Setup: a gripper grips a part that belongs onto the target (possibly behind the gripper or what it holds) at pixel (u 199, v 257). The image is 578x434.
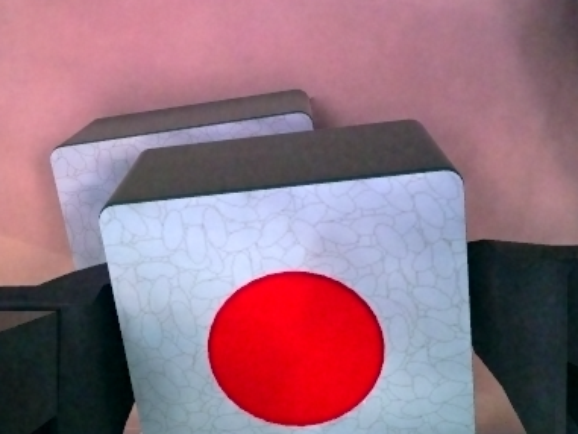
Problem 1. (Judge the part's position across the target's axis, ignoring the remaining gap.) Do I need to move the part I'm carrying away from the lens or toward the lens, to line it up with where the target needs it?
I need to move it away from the lens.

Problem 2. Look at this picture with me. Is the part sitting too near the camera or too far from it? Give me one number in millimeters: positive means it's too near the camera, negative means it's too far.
+2.5 mm

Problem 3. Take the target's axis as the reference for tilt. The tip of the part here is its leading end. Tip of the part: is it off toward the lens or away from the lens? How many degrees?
Toward the lens, 3°

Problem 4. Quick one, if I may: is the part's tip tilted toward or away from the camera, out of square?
Toward

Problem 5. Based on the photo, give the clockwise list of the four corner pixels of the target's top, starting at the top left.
[44, 147], [313, 108], [347, 362], [99, 389]

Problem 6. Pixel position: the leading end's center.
[293, 264]

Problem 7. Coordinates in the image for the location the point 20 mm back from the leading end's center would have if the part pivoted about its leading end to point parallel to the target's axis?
[294, 337]

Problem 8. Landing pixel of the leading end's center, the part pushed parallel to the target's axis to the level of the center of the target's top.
[292, 255]

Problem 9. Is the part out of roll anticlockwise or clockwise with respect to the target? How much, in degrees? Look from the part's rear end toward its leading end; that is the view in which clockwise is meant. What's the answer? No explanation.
clockwise, 2°

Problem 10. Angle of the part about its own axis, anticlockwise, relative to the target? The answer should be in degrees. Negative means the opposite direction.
-2

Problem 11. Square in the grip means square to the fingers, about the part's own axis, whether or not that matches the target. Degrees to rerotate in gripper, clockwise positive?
+2°

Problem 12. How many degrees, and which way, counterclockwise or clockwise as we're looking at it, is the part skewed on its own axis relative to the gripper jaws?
2 degrees counterclockwise

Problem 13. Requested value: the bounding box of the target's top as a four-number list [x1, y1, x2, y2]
[44, 108, 347, 389]

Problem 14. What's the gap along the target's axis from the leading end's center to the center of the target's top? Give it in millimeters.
3.4 mm

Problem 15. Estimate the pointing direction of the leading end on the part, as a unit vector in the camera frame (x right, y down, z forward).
[0.06, -0.29, 0.96]

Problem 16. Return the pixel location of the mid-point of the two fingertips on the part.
[293, 272]
